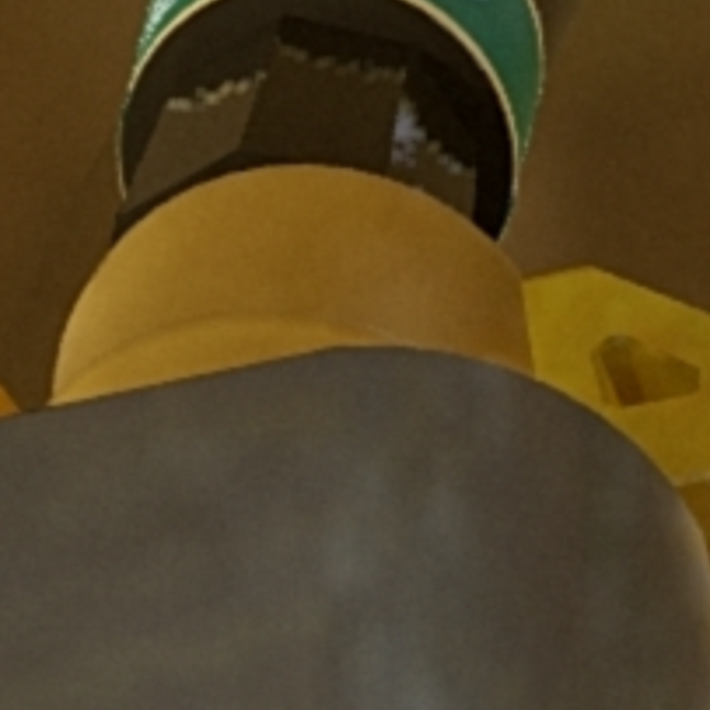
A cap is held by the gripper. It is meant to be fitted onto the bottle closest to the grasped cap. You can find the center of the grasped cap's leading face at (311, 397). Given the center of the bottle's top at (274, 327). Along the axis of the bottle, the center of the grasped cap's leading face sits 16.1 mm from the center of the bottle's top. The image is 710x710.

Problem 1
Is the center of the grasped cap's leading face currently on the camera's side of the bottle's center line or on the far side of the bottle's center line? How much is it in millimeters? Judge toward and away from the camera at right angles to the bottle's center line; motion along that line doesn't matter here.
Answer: camera's side, 3.7 mm
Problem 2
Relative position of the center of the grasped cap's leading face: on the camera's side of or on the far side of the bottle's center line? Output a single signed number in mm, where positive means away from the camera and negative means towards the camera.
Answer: -3.7
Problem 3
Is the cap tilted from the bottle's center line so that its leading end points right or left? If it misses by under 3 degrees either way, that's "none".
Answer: none
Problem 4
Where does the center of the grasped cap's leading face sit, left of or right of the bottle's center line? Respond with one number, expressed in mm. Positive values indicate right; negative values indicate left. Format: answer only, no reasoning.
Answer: 3.7
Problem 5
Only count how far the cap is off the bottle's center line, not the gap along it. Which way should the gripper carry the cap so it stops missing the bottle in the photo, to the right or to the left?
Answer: It should carry it to the left.
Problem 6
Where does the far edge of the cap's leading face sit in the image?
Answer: (259, 610)
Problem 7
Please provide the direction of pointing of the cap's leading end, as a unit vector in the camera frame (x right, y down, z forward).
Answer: [0.12, -0.29, 0.95]
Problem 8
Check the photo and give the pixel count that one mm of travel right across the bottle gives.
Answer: 13.5
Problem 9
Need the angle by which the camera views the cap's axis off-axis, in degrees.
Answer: 28 degrees
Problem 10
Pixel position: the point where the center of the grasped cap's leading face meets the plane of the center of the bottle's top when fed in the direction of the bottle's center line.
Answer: (333, 295)
